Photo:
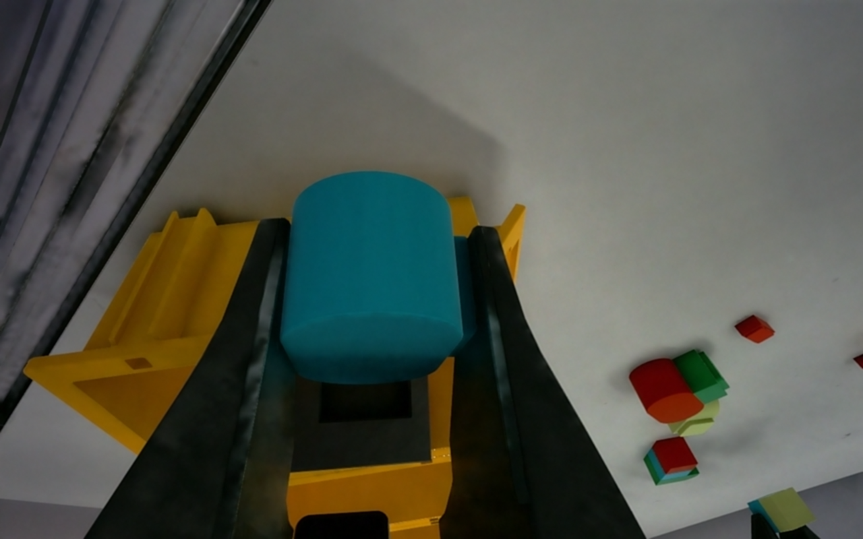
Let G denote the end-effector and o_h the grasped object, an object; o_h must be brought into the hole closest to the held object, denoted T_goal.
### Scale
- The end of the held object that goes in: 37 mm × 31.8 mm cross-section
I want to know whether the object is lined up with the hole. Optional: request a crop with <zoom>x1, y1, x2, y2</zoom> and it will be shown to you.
<zoom>220, 170, 500, 450</zoom>
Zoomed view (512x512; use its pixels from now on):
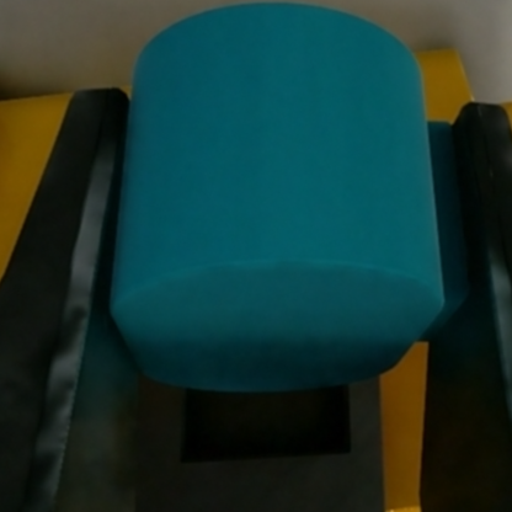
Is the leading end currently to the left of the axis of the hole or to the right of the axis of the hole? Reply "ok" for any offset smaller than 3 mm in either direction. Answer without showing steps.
ok
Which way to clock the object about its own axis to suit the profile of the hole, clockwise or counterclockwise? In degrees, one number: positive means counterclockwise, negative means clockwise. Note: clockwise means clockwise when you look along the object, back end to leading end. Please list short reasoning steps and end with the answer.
Across its leading end, its midline runs from (226, 302) to (311, 301)
Matched to the hole, that would run from (226, 303) to (311, 301)
So it's rolled about 1° clockwise
Answer: +1
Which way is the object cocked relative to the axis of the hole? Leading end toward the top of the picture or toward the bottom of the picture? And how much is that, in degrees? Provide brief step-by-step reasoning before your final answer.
Leading end at (269, 302)
50 mm back along its center line: (283, 178)
If it were straight, that would be at (277, 255)
The difference has a component of 78.6 px toward the top of the picture
At about 8.17 px/mm, that's 78.6 / 8.17 = 9.6 mm
Its back end leans asin(9.6 / 50) = 11° that way, so its leading end points toward the bottom of the picture
Answer: 11 degrees down
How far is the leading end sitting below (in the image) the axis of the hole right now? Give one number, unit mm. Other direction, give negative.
-13.2
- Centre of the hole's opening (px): (266, 381)
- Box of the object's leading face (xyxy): [223, 220, 313, 393]
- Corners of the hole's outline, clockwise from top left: (183, 311), (346, 306), (350, 453), (180, 463)
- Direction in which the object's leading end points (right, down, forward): [-0.17, 0.44, 0.88]
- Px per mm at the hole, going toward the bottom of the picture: 4.0
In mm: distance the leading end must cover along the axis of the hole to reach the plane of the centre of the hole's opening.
Hard to tell from nearly end-on: roughly 52 to 73 mm. A side view would help.
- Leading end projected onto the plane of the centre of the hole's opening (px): (264, 329)
